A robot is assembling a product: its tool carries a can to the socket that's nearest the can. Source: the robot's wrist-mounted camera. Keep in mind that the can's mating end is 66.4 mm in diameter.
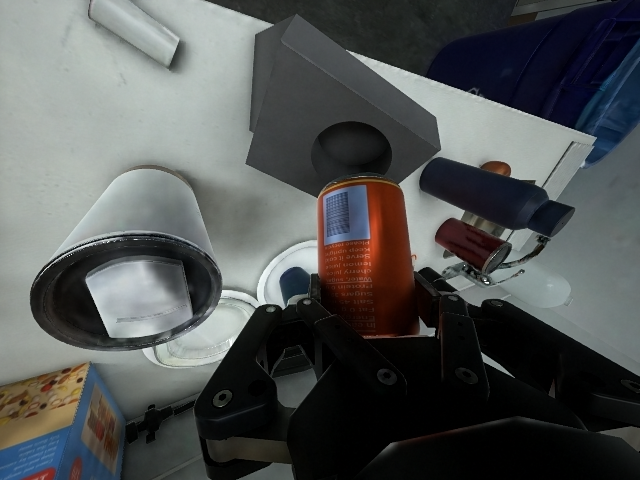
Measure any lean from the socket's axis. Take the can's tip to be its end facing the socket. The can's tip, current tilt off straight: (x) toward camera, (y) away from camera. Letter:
x
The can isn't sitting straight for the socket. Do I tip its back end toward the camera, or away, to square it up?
Toward
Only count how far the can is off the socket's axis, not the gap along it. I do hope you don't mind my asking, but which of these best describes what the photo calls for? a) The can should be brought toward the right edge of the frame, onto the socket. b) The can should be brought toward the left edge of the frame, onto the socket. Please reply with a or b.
b
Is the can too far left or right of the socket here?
right
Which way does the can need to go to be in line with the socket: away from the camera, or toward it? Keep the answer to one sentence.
It needs to go toward the camera.
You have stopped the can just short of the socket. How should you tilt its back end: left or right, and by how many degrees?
Left, 9°
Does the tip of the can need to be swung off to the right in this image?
Yes.
